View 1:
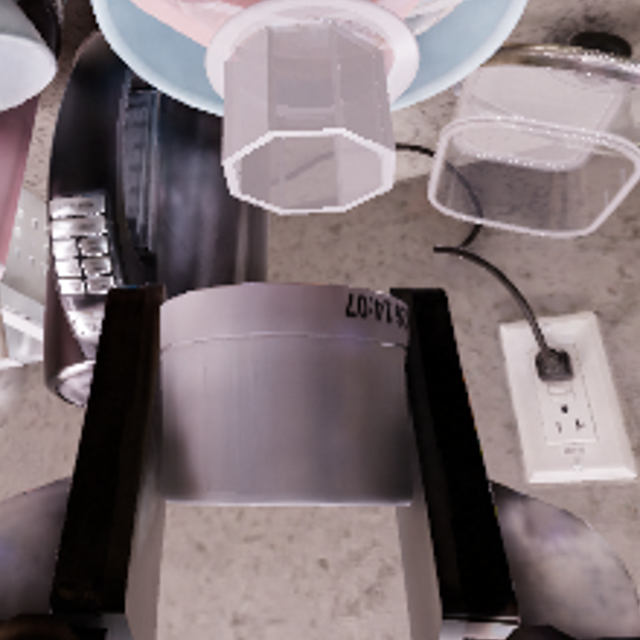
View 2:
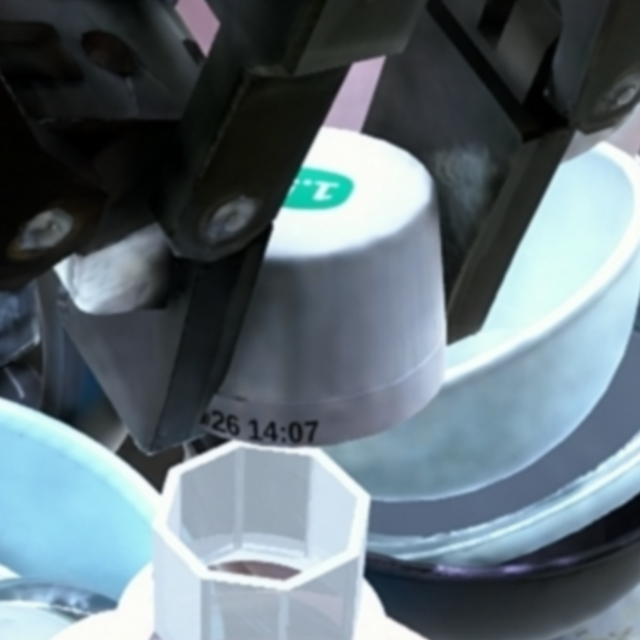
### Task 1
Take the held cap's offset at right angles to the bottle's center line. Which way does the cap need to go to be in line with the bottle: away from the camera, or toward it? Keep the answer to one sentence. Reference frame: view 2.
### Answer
It needs to go toward the camera.

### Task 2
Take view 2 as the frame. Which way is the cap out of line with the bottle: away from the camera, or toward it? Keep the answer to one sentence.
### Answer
It is out of line away from the camera.

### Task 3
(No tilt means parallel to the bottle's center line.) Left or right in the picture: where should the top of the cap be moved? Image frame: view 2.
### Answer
Right

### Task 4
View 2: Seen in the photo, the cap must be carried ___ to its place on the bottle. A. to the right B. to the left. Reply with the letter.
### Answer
B

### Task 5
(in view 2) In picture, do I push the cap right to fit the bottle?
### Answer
No

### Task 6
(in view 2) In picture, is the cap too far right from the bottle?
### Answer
Yes

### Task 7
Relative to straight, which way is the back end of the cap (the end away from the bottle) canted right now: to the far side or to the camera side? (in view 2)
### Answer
Far side

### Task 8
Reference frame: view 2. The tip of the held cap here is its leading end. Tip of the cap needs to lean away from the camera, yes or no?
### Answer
Yes
